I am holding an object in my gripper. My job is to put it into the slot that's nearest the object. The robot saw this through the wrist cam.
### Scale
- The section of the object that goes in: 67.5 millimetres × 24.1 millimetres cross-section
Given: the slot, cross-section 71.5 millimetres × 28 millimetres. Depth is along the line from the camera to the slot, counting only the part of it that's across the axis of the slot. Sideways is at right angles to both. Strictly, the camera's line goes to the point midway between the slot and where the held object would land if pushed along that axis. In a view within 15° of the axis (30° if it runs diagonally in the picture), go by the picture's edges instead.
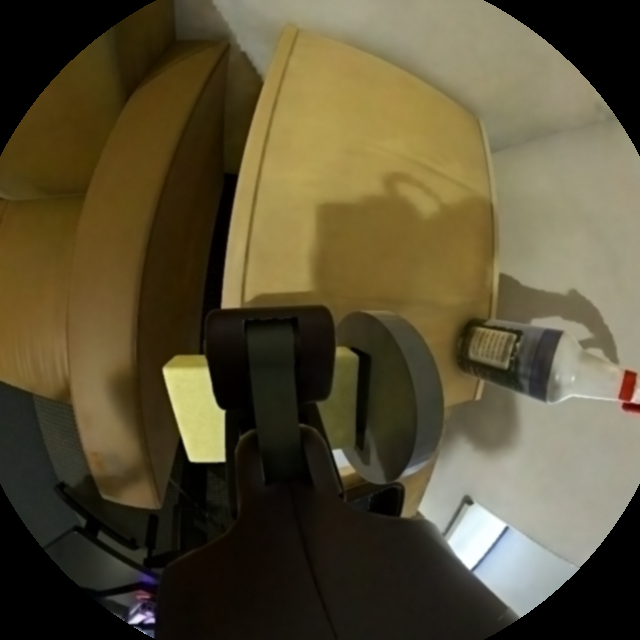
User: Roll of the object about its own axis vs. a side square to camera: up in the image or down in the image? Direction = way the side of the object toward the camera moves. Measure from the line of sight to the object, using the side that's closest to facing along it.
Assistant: Down
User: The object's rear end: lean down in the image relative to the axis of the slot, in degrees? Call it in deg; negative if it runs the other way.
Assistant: -1
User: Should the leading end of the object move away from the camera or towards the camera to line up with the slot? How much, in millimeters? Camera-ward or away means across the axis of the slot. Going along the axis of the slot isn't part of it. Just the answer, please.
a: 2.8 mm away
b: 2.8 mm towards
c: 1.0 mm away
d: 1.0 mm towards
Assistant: a
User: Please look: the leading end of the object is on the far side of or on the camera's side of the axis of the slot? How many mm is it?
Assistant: Camera's side, 2.8 mm
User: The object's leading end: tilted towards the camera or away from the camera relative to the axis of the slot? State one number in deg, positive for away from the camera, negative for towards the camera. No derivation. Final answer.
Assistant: -6
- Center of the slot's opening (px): [357, 400]
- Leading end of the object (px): [352, 398]
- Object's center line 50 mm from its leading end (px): [276, 407]
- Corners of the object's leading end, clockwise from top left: [347, 346], [361, 355], [356, 446], [344, 429]
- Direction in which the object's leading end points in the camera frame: [0.97, -0.05, 0.25]
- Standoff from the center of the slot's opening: 4.8 mm
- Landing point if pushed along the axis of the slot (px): [358, 396]
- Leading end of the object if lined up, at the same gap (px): [350, 401]
